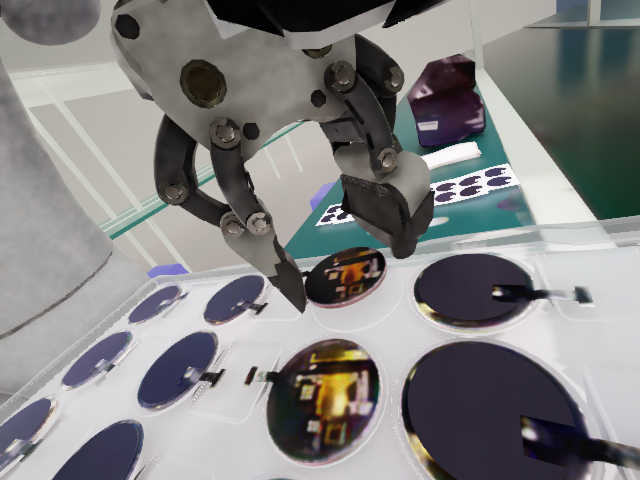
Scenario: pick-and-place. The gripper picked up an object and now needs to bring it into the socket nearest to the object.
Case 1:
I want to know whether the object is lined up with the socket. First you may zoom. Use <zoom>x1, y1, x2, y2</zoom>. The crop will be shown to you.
<zoom>290, 220, 450, 380</zoom>
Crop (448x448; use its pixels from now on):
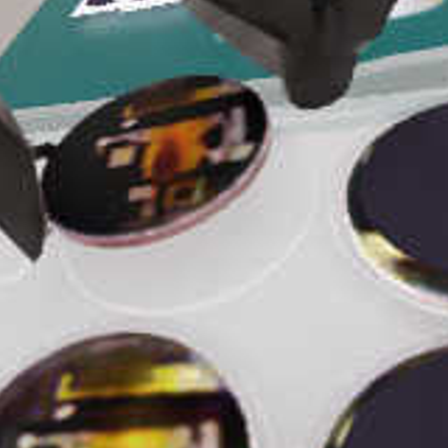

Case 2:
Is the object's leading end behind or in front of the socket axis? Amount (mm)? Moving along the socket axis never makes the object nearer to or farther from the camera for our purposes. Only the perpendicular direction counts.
6.1 mm behind

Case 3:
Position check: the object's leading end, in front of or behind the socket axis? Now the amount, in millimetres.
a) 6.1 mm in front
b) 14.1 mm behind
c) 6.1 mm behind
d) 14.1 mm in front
c

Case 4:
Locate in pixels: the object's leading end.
(154, 159)

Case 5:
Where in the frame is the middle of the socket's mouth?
(180, 201)

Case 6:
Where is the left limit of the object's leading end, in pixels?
(44, 209)

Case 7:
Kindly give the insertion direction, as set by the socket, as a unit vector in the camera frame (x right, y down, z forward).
[0.38, 0.81, 0.44]

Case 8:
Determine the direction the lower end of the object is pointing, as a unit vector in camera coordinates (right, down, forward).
[0.40, 0.81, 0.43]

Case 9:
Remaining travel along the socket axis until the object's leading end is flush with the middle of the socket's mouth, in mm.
6.6 mm

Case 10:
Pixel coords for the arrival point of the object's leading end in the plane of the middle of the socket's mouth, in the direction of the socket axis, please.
(166, 185)
